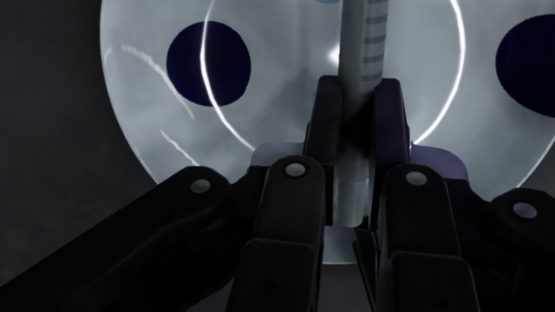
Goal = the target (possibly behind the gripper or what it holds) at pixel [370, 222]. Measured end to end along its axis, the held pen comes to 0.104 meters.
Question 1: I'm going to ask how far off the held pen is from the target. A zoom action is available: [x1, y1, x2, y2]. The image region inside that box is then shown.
[300, 140, 430, 270]
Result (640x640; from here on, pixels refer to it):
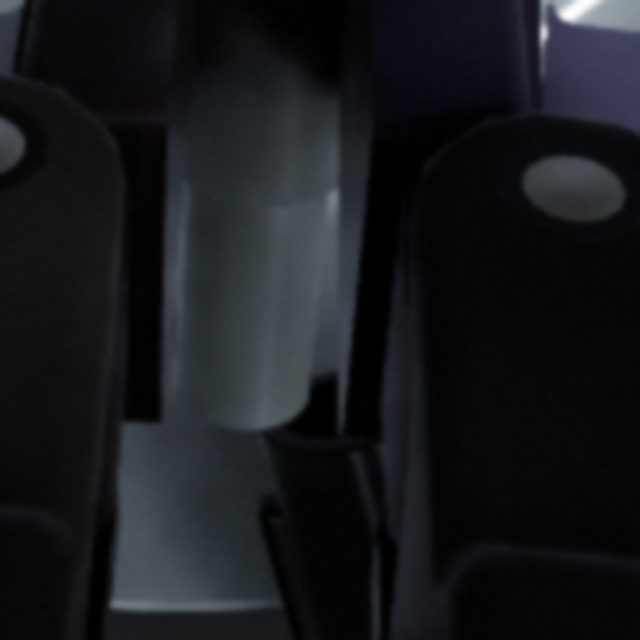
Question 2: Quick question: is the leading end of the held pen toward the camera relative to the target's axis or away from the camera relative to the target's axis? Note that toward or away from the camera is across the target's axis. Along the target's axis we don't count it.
toward
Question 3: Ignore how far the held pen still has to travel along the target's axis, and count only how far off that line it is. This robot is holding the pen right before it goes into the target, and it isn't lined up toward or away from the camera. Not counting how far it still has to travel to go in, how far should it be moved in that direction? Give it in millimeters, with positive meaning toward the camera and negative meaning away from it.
-5.3 mm
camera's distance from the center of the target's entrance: 16.3 cm
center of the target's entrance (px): x=346, y=405
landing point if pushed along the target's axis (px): x=262, y=462
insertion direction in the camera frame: [0.28, 0.92, 0.26]
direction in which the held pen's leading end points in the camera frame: [0.02, 0.85, 0.52]
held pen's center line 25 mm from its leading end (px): x=266, y=55
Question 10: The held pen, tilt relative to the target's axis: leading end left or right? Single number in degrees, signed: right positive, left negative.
-16
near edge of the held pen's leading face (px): x=246, y=430
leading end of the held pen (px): x=241, y=386
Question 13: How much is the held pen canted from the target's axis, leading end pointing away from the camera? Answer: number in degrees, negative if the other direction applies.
15
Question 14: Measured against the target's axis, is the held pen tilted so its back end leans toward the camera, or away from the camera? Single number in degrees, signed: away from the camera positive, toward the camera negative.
-15
